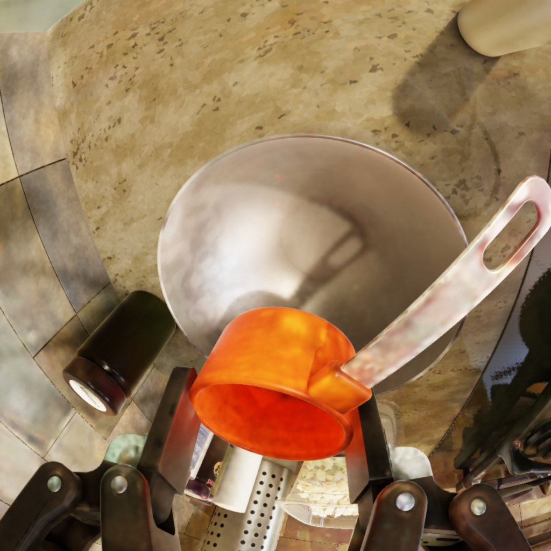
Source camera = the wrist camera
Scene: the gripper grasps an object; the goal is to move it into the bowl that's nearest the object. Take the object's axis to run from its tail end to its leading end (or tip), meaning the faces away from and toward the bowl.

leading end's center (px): (288, 355)
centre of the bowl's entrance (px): (304, 311)
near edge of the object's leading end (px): (301, 307)
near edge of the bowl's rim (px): (344, 141)
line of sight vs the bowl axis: 41 deg
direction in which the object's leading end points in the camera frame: [0.24, -0.54, 0.80]
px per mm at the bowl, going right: 2.8
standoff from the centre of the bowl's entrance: 0.86 cm
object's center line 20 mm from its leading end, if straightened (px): (276, 399)
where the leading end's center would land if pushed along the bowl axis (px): (293, 339)
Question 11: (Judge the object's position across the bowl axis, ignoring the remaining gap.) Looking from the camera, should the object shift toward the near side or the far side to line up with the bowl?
Near side
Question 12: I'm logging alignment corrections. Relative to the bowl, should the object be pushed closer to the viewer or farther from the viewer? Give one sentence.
It should be pushed closer to the viewer.
